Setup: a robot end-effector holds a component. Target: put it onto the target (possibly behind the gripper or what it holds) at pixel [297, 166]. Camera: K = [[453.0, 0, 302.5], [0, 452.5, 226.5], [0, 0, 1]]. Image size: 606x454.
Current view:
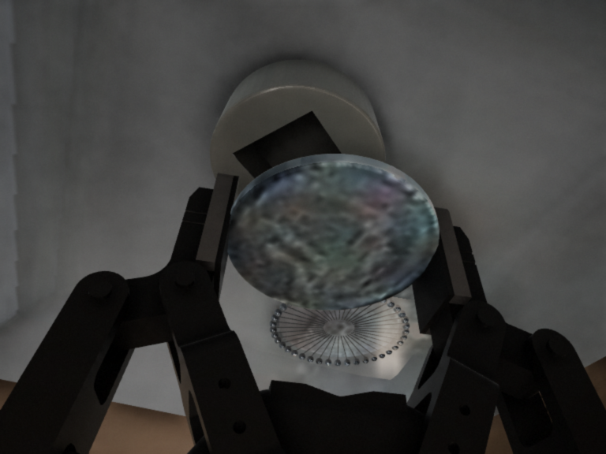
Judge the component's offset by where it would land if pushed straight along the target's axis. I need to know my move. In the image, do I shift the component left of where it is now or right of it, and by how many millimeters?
Left of it, 11.8 mm

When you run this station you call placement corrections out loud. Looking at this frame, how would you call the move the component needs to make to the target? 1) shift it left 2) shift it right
1

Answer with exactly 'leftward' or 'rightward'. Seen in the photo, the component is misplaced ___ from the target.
rightward

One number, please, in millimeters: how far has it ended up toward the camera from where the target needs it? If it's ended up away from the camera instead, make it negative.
-6.5 mm
